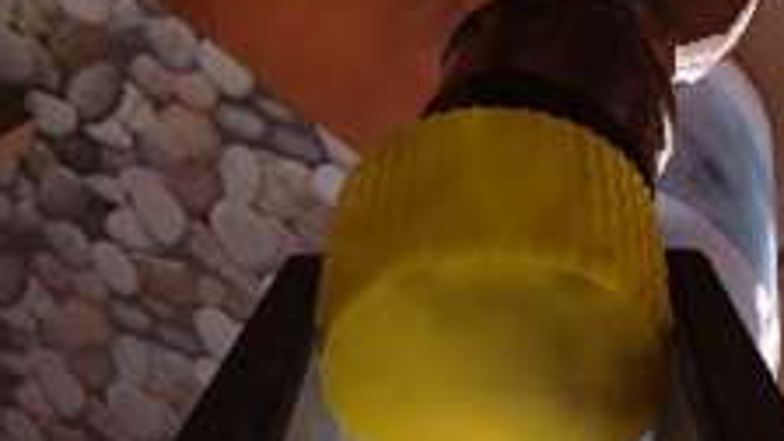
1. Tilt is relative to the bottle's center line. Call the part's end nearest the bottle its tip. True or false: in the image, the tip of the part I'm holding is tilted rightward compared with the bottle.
False

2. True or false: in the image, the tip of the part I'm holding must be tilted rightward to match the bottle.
True

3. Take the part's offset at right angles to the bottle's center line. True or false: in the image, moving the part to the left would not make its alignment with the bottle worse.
False

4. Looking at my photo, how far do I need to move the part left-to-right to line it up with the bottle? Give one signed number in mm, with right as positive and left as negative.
+2 mm

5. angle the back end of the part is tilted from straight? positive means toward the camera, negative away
-5°

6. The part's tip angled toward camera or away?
toward

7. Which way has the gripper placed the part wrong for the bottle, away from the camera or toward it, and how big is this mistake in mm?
Away from the camera, 2 mm.
